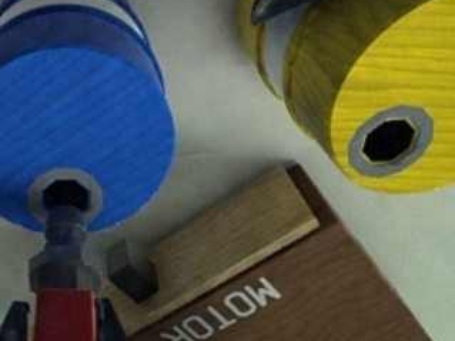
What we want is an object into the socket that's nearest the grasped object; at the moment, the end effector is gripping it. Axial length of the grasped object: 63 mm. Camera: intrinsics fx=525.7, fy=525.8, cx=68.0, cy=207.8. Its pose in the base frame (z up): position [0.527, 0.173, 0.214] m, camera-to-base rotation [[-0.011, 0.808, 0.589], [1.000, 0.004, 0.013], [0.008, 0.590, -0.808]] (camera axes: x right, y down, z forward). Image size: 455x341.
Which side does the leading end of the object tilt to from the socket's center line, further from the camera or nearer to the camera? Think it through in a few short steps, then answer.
If it were straight, the object would be seen about 37° from end-on
It's seen about 47° from end-on
Its rear end leans 47 - 37 = 10° further from the camera, so its leading end points nearer to the camera
Answer: nearer

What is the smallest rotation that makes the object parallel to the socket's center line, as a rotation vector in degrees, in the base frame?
[-1, -10, 0]

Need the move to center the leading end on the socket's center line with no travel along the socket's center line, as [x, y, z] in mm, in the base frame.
[-3.6, -0.2, 0.0]

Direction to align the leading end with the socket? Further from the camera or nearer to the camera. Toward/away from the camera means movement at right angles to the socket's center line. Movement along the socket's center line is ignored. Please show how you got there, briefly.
Leading end at (65, 215), socket at (65, 200)
Gap along the axis ≈ 2.8 mm
Pushed straight in, it lands at (65, 210)
Its miss has a component of 10.1 px further from the camera
Scale that way ≈ 2.76 px/mm
Offset = 10.1 / 2.76 = 3.7 mm
Answer: nearer

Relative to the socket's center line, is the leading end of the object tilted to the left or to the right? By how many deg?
right, 1°

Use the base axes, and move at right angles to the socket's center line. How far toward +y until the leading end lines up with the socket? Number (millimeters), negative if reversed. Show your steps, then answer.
Move to the right ≈ -0.1 mm, along [-0.01, 1.00, 0.00]
Move further from the camera ≈ -3.6 mm, along [1.00, 0.01, 0.00]
y: -0.1 × 1.0 + -3.6 × 0.01 = -0.1 mm
Answer: -0.1
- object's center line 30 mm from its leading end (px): (65, 302)
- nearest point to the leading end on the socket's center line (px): (65, 205)
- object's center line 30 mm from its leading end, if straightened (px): (66, 289)
